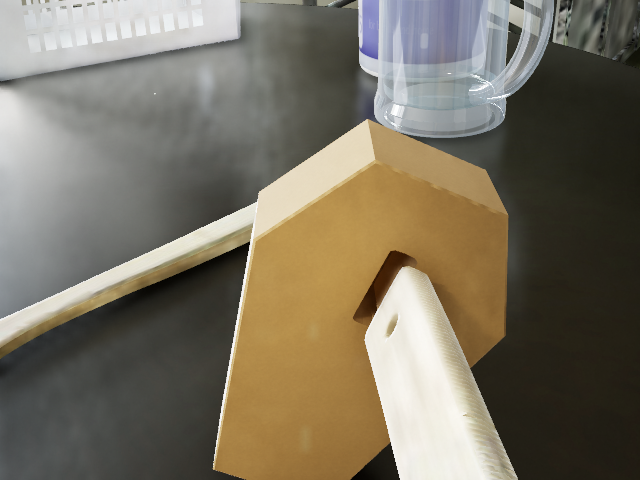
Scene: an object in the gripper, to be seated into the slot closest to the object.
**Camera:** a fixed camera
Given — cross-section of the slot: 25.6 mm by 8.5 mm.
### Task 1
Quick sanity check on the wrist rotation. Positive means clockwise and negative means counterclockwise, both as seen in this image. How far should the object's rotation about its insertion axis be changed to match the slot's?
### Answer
-1.5°
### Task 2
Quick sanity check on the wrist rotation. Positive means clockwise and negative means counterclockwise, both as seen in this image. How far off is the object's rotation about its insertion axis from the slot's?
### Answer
1.5°
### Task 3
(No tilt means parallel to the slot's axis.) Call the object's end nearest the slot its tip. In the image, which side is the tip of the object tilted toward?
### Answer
Left
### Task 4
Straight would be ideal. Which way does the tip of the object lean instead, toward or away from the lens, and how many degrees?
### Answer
Away from the lens, 10.6°
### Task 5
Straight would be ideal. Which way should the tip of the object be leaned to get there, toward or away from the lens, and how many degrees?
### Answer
Toward the lens, 10.6°
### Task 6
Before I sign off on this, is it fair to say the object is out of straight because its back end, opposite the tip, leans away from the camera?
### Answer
No
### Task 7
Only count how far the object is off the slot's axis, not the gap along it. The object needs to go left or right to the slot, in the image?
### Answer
Left
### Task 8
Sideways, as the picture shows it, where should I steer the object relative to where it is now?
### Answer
Further left
